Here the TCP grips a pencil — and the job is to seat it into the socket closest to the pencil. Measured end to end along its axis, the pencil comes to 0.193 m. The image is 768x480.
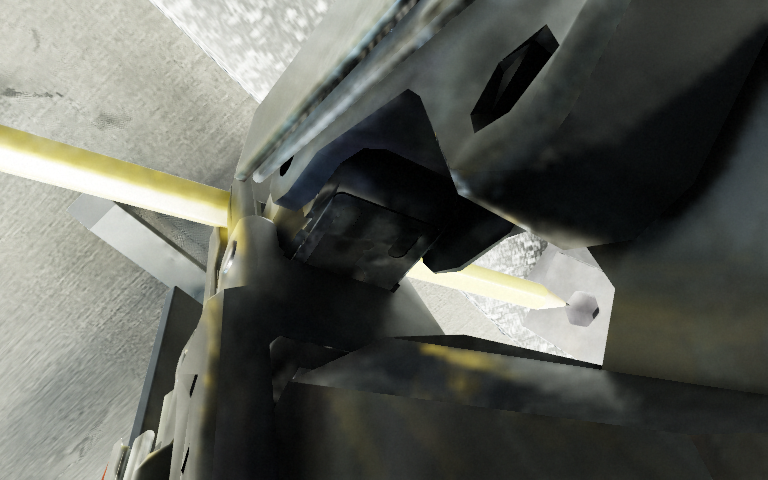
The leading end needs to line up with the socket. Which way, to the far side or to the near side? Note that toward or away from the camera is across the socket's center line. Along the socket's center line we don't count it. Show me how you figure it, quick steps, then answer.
Leading end at (570, 305), socket at (581, 308)
Gap along the axis ≈ 1.6 mm
Pushed straight in, it lands at (572, 306)
Its miss has a component of 9.0 px to the far side
Scale that way ≈ 2.91 px/mm
Offset = 9.0 / 2.91 = 3.1 mm
Answer: near side
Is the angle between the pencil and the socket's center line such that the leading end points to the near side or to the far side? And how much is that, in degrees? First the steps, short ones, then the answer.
If it were straight, the pencil would be seen about 33° from end-on
It's seen about 40° from end-on
Its rear end leans 40 - 33 = 7° to the far side, so its leading end points to the near side
Answer: 7° to the near side
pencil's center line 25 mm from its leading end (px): (513, 290)
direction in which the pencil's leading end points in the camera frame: [0.82, 0.24, 0.52]
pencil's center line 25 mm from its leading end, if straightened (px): (521, 290)
